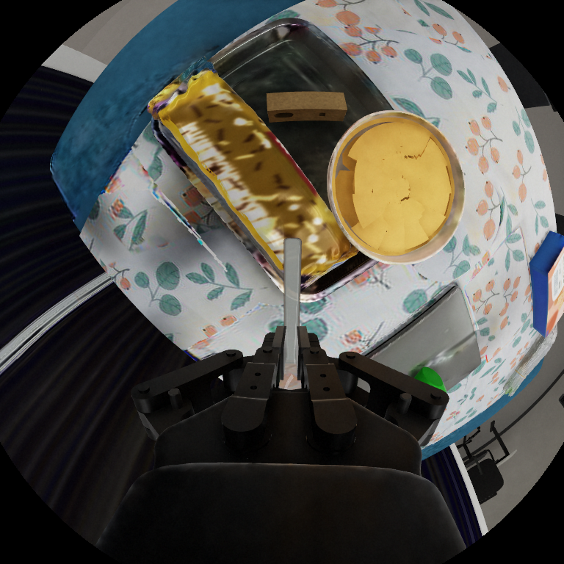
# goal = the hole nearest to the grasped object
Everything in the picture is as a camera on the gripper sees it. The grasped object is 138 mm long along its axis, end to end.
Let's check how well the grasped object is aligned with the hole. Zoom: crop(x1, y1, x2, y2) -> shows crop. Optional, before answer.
crop(110, 0, 420, 310)
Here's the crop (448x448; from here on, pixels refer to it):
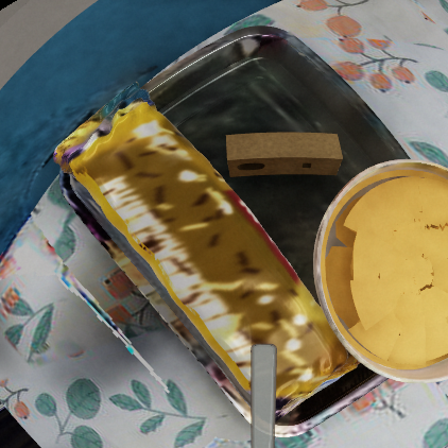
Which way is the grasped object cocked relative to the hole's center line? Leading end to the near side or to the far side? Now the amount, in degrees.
Far side, 1°
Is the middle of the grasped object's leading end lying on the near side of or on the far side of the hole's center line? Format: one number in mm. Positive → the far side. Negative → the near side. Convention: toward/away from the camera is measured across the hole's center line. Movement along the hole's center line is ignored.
-5.5
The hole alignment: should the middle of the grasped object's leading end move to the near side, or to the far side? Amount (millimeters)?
Far side, 5.5 mm
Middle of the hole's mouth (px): (251, 166)
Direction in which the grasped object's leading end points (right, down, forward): [0.01, -1.00, -0.10]
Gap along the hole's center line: 100.6 mm
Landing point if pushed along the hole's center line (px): (250, 161)
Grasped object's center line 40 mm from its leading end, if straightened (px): (268, 430)
